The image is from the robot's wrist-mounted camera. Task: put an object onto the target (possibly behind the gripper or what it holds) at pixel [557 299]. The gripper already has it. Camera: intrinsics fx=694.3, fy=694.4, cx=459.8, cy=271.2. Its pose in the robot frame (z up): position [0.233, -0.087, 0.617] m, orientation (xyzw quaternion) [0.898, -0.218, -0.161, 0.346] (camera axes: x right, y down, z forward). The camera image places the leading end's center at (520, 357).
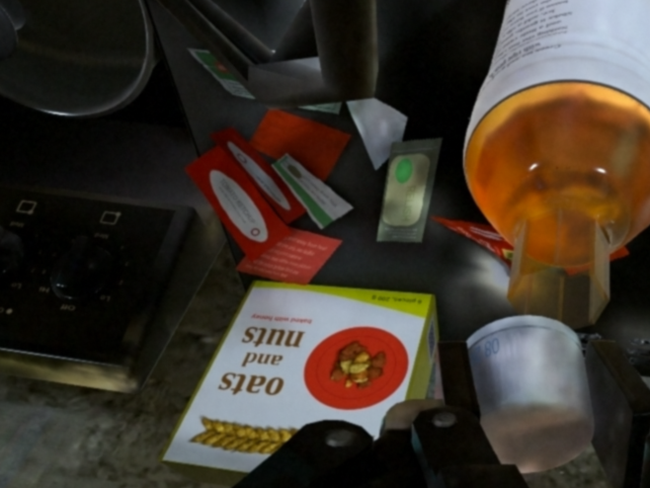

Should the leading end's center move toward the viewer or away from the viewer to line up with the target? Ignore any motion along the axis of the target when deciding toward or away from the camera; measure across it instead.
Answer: Toward

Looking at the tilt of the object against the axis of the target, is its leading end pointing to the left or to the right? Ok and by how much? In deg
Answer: Left, 10°

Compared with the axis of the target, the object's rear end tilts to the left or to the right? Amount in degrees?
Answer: Right, 10°

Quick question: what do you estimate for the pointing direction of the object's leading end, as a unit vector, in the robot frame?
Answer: [-0.16, 0.06, -0.99]

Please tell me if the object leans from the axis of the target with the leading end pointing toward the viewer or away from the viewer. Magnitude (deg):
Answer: Away, 1°

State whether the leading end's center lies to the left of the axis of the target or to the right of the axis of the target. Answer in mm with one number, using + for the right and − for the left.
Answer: -8.0

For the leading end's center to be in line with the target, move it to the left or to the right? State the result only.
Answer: Right

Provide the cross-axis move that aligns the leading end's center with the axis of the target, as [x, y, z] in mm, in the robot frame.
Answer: [11.5, 4.4, 0.0]

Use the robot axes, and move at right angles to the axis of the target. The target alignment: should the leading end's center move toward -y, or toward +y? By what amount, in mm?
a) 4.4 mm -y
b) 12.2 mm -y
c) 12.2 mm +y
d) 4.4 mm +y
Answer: d

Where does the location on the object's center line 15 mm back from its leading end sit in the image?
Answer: (526, 406)

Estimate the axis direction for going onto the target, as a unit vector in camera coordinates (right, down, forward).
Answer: [0.14, -0.69, 0.71]

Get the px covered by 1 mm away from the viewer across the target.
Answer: 2.7

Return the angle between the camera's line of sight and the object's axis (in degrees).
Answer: 50°

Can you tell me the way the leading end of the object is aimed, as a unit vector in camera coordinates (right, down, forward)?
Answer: [-0.03, -0.68, 0.74]

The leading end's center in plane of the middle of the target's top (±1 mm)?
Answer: No

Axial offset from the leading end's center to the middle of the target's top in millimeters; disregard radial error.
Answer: 12.0 mm

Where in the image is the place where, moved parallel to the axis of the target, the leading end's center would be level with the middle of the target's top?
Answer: (524, 321)

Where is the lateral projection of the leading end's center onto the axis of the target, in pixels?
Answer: (555, 335)
